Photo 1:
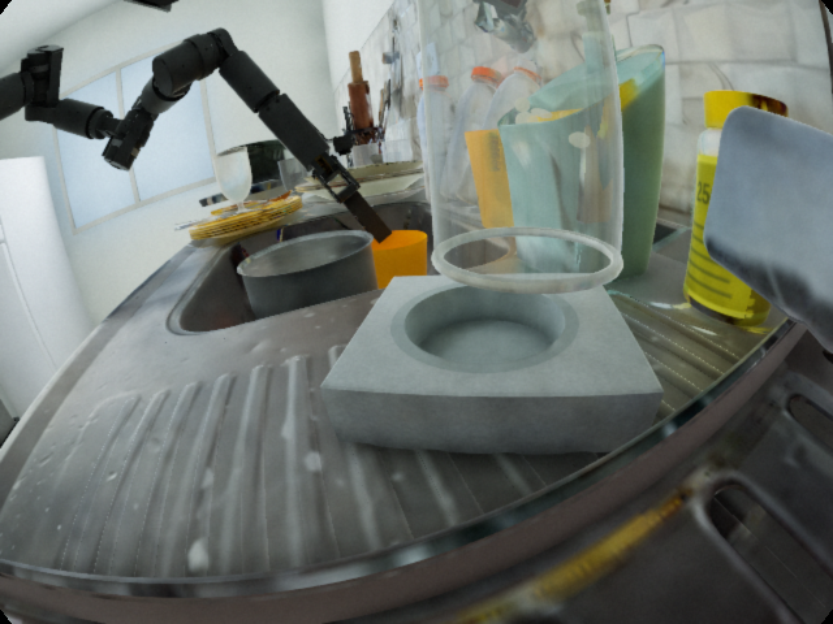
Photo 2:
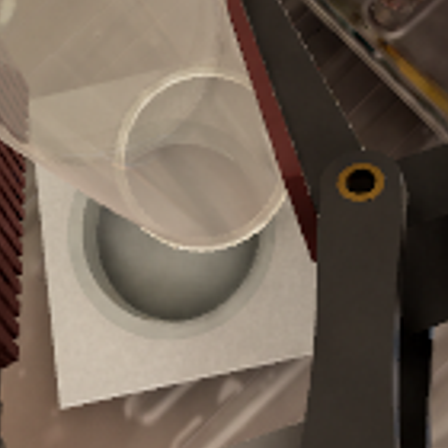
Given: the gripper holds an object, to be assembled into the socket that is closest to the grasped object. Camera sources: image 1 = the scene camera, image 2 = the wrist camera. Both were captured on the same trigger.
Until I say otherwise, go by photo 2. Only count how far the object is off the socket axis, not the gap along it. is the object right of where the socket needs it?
yes
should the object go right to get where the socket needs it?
no
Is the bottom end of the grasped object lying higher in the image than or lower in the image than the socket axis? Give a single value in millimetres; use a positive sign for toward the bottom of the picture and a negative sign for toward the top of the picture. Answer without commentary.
-19.0
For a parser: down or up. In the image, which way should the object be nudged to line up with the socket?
down
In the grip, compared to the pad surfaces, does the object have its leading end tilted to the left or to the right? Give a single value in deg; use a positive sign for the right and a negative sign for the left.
0.4
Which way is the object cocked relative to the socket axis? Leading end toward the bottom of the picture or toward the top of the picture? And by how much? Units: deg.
0.6° down
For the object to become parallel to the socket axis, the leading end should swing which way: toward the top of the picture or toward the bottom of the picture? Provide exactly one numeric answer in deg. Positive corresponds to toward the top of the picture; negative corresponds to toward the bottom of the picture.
0.6
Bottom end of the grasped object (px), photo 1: (527, 258)
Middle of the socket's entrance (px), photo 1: (484, 315)
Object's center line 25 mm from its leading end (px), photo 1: (526, 178)
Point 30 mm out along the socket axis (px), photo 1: (481, 244)
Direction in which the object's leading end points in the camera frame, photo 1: [0.10, 0.90, 0.43]
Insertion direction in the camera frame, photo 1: [0.11, 0.89, 0.45]
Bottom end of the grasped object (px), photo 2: (203, 155)
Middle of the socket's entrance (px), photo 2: (170, 224)
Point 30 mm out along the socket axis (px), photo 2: (153, 215)
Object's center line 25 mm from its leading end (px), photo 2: (190, 139)
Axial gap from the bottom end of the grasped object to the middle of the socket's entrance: 31.3 mm
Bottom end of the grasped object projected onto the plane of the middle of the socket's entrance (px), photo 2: (216, 169)
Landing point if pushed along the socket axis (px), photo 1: (525, 342)
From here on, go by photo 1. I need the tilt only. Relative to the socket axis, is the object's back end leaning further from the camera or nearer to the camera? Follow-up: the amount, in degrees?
1.1° further
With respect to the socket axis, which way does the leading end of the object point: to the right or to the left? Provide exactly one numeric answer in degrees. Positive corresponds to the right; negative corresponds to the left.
-0.8
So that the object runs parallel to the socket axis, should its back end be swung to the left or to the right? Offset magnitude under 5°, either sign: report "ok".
ok
